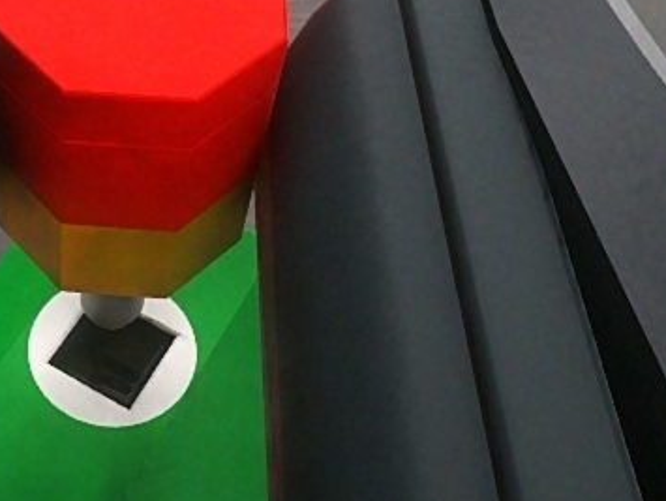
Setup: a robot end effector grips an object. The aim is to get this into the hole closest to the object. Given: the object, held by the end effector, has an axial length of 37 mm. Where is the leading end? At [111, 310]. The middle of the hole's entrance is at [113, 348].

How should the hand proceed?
Tilt the object's rear end 5° to the far side, pivoting on its leading end. Shift the object 3.0 mm to the near side. Then push it straight in.
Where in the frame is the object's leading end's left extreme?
[82, 308]
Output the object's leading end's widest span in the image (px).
58 px
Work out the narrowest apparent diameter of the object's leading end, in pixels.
52 px
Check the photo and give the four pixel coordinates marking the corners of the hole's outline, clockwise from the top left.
[99, 296], [171, 336], [127, 403], [53, 360]
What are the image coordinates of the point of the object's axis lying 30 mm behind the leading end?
[130, 64]
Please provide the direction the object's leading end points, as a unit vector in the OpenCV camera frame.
[-0.04, 0.64, 0.77]
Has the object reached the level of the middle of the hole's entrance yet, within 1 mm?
Yes
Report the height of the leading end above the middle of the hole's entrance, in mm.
0.6 mm
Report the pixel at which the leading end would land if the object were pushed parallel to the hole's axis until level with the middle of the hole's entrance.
[110, 314]
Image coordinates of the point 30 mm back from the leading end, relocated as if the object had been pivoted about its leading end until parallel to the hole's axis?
[127, 33]
